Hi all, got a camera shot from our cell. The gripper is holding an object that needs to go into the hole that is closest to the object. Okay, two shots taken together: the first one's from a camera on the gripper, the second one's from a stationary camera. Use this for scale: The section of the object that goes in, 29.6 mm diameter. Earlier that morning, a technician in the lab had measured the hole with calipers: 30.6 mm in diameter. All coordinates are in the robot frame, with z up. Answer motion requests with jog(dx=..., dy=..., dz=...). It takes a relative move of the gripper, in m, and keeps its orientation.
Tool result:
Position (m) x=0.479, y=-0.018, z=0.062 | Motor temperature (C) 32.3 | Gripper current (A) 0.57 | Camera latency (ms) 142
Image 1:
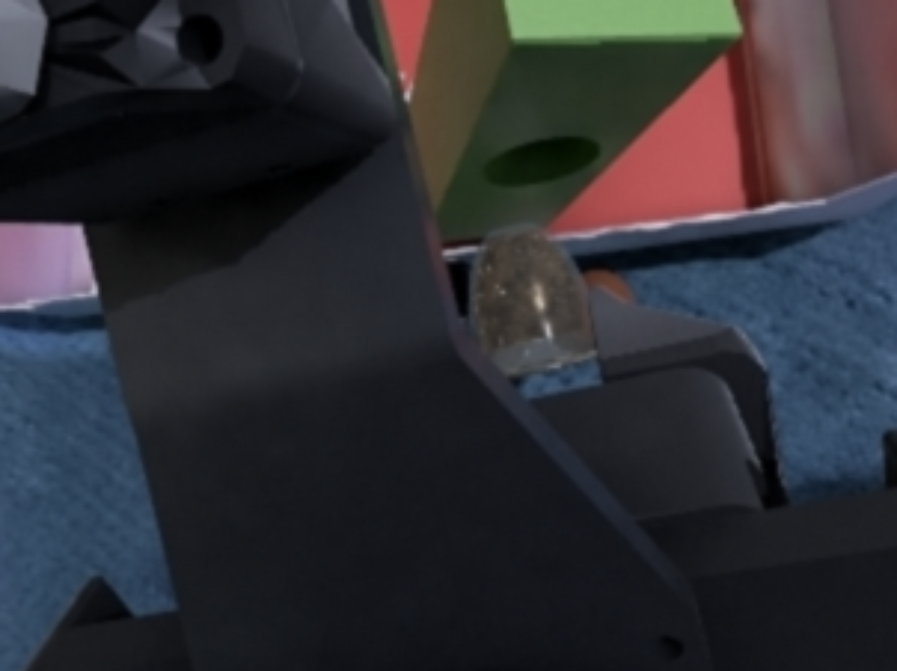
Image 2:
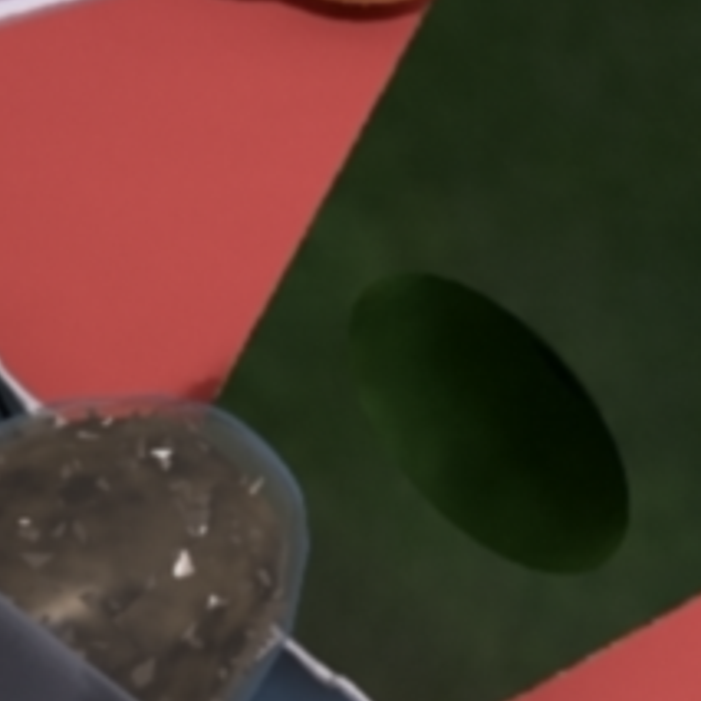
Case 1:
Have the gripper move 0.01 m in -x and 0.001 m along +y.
jog(dx=-0.010, dy=0.001, dz=0.000)
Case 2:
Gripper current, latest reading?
0.57 A
